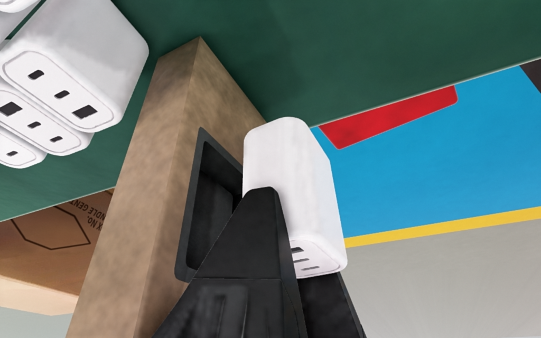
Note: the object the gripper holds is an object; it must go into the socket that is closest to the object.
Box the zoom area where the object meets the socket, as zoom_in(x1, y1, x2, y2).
zoom_in(130, 58, 410, 338)
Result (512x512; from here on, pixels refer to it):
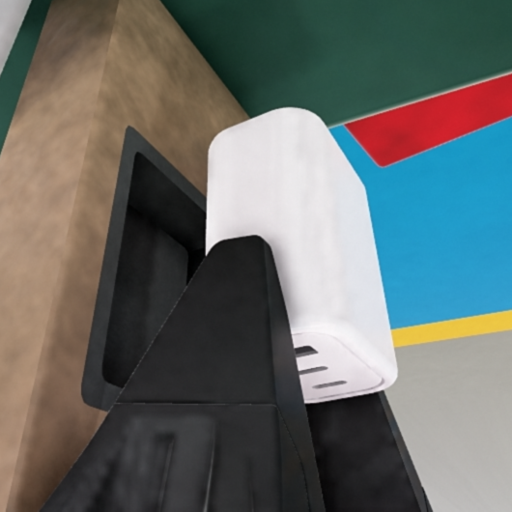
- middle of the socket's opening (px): (183, 291)
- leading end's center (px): (241, 275)
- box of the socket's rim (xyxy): [99, 148, 234, 431]
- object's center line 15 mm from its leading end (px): (299, 259)
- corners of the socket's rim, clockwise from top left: (135, 148), (234, 238), (229, 431), (99, 379)
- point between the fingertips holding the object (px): (303, 292)
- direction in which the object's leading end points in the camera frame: [-0.88, 0.30, 0.37]
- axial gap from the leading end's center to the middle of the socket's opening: 15.2 mm
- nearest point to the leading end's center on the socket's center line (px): (237, 278)
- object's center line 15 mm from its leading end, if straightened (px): (299, 261)
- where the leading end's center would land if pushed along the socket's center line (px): (187, 288)

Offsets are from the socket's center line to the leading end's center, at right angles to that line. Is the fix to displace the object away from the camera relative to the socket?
No

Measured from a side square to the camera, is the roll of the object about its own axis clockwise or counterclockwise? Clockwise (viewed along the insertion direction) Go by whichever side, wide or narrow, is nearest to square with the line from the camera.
clockwise

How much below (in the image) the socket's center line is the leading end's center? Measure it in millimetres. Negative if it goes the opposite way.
-0.5
